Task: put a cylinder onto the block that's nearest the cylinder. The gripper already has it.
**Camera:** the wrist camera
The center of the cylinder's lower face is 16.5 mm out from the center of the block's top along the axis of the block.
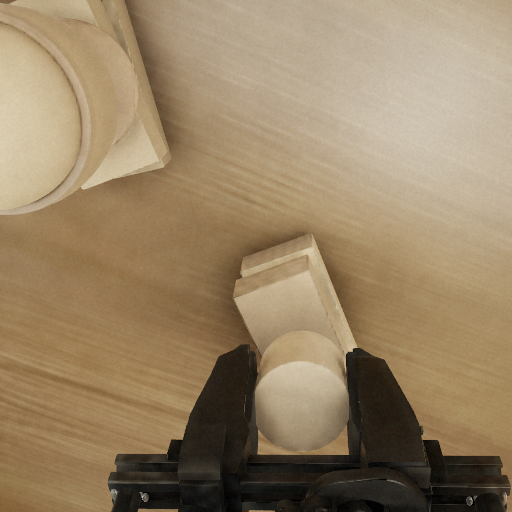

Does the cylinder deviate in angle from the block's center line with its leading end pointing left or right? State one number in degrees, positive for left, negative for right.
-0.8

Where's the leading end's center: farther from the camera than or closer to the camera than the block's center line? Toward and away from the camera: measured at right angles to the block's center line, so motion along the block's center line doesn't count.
closer

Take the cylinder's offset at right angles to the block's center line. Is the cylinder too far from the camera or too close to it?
Too close to the camera, by 3 mm.

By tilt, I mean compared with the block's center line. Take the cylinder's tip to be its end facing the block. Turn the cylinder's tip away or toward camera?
toward

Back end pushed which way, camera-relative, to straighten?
Away from the camera.

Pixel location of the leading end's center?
(302, 369)

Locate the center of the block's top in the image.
(300, 351)

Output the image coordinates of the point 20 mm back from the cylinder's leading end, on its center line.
(301, 392)

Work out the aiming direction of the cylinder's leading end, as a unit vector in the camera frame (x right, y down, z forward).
[0.08, -0.16, 0.98]

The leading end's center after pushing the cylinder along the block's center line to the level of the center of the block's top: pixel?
(301, 344)

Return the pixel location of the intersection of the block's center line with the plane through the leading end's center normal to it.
(301, 377)

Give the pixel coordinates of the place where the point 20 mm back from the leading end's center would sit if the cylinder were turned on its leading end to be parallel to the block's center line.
(302, 405)
